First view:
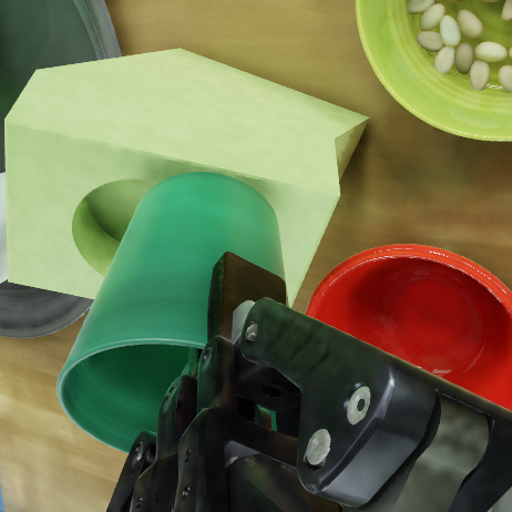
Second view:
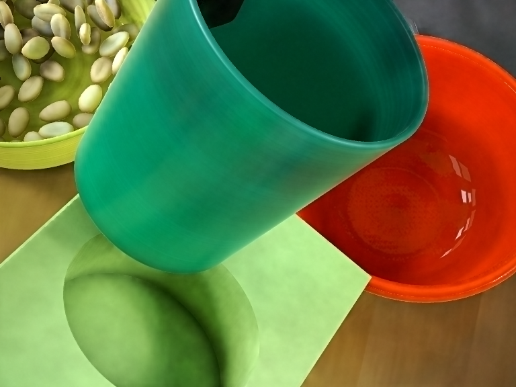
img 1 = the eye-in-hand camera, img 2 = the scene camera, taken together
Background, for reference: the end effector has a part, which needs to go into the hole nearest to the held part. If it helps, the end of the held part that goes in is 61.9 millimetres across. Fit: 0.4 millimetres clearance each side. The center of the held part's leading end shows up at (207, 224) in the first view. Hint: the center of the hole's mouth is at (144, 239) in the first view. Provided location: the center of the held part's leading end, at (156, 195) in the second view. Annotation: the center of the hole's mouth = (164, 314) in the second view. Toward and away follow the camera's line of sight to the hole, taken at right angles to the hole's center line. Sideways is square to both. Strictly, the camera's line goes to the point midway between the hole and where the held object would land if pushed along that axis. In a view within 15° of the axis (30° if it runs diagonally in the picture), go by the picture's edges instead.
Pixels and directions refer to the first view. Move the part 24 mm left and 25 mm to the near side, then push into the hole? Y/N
No. That move goes the wrong way. Tilt the part's back end 5 degrees to the near side, pivoting on its leading end. Shift the part 24 mm left and 25 mm to the far side. Then slide it straight in.
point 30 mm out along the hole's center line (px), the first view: (131, 288)
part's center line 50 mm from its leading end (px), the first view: (191, 326)
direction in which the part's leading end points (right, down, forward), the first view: [0.10, -0.74, 0.66]
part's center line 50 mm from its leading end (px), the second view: (245, 98)
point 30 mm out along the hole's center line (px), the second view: (210, 257)
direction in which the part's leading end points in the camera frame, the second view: [-0.54, 0.53, 0.66]
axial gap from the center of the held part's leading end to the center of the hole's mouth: 12 mm
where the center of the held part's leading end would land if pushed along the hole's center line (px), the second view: (140, 217)
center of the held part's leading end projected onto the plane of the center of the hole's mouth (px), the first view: (209, 206)
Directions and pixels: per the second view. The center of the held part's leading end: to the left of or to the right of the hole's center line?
left
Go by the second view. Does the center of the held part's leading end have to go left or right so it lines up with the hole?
right
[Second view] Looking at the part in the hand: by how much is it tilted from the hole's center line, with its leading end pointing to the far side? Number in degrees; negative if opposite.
0
